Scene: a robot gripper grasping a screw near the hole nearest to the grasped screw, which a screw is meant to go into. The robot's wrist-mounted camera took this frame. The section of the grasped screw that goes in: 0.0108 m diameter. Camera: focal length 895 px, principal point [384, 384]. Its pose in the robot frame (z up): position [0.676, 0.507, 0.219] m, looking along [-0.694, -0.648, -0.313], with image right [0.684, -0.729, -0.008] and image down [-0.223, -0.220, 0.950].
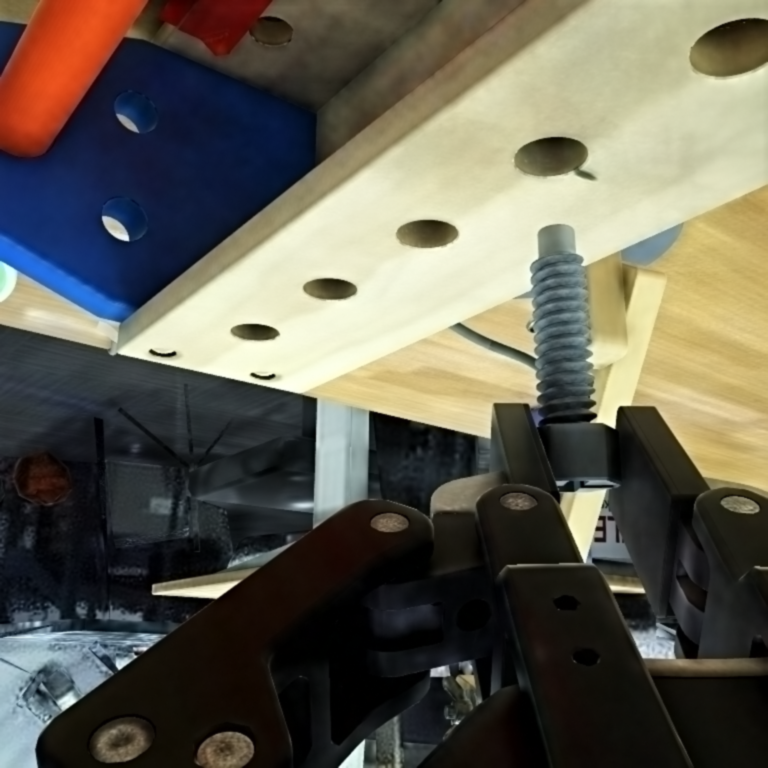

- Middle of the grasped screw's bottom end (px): [555, 230]
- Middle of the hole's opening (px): [550, 158]
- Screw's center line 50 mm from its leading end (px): [571, 480]
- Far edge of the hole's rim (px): [552, 177]
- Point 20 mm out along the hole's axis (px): [556, 249]
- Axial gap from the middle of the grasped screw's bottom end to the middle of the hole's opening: 12.8 mm
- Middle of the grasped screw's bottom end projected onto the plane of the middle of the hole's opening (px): [552, 174]
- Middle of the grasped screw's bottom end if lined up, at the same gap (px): [554, 216]

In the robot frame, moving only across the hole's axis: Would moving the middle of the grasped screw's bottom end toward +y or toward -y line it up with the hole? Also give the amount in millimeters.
+y, 4.9 mm

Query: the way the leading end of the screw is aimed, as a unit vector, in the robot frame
[0.04, 0.06, -1.00]

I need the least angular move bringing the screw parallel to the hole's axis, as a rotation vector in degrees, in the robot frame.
[-3, 2, 0]

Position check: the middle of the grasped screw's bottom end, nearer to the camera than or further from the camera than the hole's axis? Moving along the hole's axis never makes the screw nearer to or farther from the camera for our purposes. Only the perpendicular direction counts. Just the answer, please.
Further

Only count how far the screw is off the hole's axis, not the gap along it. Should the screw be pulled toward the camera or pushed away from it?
pulled
